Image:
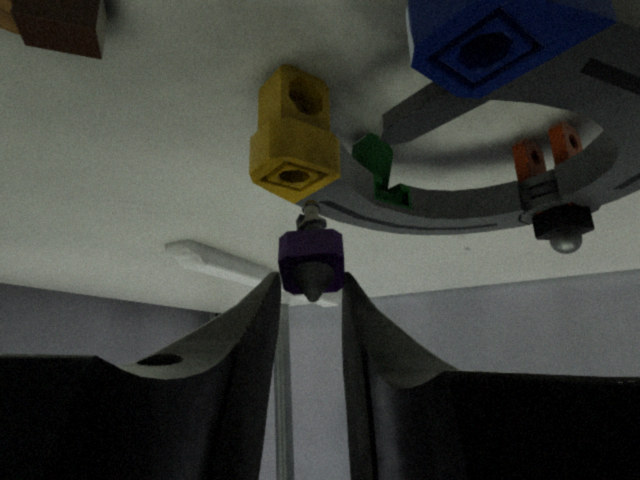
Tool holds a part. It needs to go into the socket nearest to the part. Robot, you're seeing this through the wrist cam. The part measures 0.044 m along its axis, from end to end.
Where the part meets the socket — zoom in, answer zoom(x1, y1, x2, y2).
zoom(190, 150, 370, 330)
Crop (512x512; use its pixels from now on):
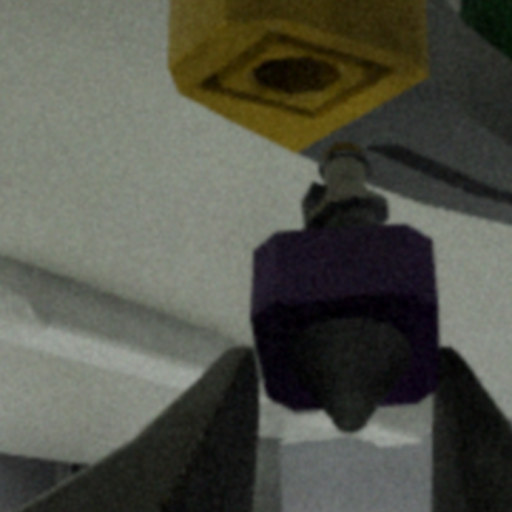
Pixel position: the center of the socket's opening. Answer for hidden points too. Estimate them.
(297, 79)
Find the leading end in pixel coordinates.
(344, 155)
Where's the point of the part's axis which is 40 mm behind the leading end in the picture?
(350, 398)
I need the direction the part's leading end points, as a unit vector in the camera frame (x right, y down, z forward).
[-0.03, -0.74, 0.67]
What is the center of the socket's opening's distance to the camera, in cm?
16.6 cm
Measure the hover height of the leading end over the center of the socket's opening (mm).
11.5 mm
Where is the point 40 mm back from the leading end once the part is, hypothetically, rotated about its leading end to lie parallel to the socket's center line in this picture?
(349, 453)
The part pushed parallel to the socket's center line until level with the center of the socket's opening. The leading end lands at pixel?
(342, 77)
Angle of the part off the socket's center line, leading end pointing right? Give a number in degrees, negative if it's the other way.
0
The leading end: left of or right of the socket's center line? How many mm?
Right, 6.3 mm
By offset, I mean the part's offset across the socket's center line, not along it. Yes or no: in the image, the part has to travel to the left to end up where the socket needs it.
Yes
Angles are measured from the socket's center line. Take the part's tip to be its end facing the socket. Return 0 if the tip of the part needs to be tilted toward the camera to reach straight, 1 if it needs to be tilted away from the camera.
0
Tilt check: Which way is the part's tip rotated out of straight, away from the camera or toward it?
The tip is rotated 25° away from the camera.
